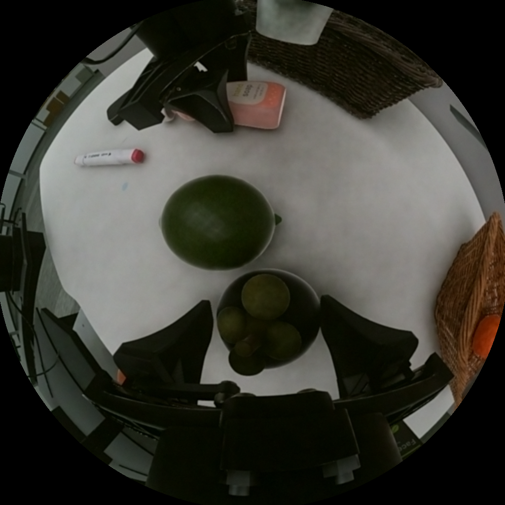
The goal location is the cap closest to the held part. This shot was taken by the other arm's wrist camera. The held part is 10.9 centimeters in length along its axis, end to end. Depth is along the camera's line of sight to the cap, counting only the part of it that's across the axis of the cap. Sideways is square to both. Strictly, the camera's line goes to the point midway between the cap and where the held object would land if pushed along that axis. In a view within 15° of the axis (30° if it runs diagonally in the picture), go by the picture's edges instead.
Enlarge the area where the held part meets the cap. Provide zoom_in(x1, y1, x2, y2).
zoom_in(110, 60, 210, 160)
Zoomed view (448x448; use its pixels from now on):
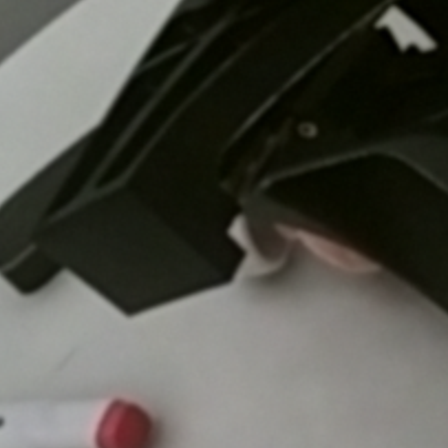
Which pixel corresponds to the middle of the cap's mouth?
(267,217)
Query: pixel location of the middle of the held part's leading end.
(293,201)
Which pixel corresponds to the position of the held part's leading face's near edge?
(270,206)
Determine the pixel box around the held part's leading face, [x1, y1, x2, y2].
[270, 165, 314, 237]
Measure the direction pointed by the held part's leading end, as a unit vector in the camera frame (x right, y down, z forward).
[-0.97, -0.22, 0.05]
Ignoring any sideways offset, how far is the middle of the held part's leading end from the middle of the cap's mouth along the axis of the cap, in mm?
7.2 mm
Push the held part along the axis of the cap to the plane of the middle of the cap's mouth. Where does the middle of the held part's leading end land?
(266,209)
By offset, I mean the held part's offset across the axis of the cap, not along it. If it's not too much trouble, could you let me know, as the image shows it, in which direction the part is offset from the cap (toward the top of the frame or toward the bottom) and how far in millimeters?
Toward the top of the frame, 2.2 mm
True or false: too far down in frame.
False
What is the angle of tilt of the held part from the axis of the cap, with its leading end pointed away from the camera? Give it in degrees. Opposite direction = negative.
12
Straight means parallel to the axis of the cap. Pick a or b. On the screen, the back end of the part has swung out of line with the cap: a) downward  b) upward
a
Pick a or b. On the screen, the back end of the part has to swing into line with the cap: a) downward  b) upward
b
